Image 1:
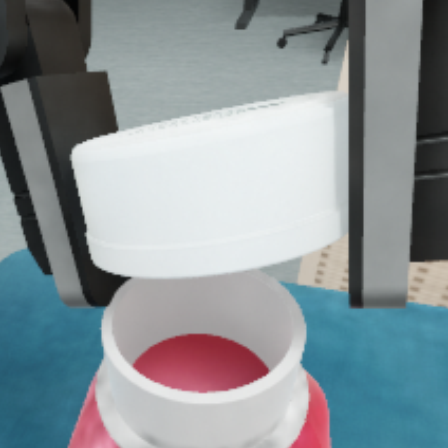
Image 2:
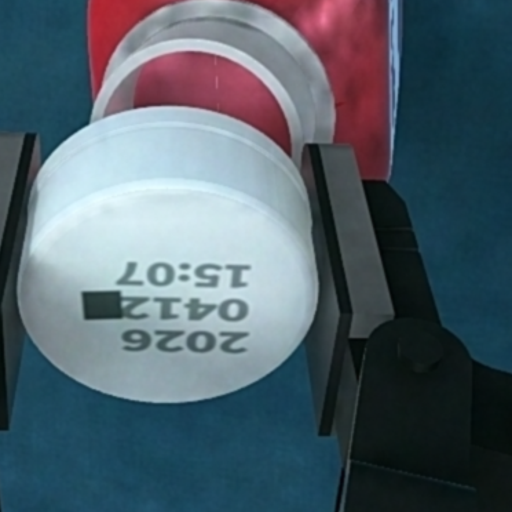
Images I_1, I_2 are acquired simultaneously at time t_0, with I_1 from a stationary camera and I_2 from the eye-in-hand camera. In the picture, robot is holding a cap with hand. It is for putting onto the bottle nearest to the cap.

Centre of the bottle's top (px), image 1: [200, 319]
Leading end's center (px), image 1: [216, 232]
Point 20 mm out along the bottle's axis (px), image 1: [203, 219]
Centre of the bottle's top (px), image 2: [194, 146]
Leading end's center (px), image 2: [169, 220]
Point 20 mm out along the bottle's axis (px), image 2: [163, 192]
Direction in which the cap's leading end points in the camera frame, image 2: [-0.04, -0.55, 0.84]
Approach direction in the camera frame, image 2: [0.18, -0.25, 0.95]
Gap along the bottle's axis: 13 mm
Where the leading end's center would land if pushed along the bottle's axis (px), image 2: [188, 188]
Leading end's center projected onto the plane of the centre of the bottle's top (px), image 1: [213, 293]
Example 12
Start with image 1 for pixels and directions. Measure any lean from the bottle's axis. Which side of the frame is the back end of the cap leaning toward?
Left
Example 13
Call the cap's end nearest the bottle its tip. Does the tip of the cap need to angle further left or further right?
Further left
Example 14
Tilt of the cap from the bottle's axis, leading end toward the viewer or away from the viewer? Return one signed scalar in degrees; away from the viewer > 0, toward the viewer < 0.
-20
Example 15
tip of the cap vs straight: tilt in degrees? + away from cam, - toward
-20°
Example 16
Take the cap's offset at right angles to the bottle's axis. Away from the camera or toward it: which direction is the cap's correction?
Toward the camera.
